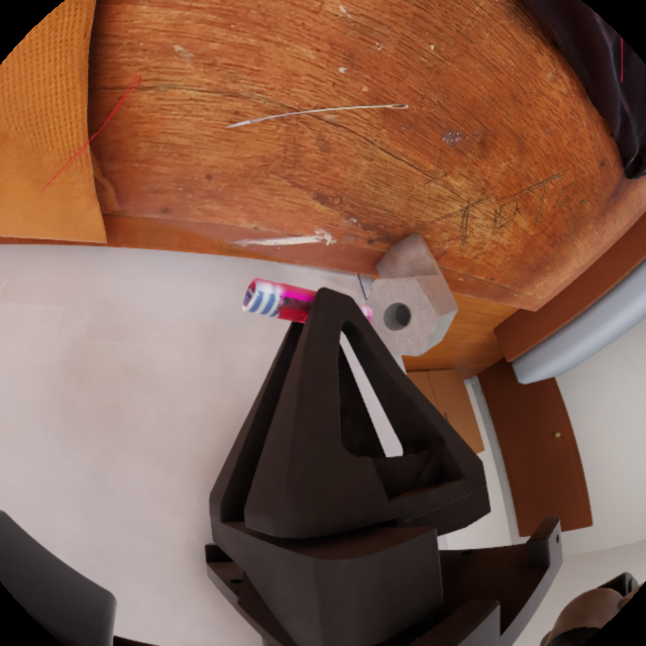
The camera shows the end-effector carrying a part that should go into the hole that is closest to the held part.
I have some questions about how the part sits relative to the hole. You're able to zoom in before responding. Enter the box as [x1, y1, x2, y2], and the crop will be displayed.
[250, 220, 470, 440]
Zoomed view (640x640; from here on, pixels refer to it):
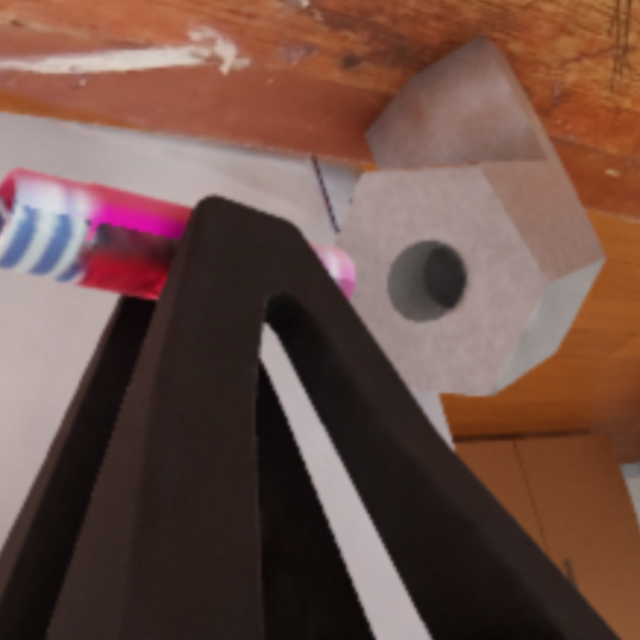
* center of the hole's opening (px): (425, 281)
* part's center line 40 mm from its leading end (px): (74, 232)
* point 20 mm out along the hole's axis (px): (367, 299)
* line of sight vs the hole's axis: 28°
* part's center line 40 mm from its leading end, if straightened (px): (121, 341)
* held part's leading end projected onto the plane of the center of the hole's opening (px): (421, 262)
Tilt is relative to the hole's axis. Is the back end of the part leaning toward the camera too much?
No
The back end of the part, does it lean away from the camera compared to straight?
Yes
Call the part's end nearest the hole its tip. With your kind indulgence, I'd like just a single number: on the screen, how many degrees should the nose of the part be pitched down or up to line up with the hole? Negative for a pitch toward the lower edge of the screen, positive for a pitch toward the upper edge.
+20°
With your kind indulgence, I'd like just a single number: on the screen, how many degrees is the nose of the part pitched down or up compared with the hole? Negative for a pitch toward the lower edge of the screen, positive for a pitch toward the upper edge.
-20°
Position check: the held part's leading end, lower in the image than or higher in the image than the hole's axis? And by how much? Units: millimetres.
higher, 3.3 mm
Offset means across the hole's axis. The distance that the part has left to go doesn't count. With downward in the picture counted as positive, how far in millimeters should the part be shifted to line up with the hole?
+3.3 mm
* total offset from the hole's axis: 3.3 mm
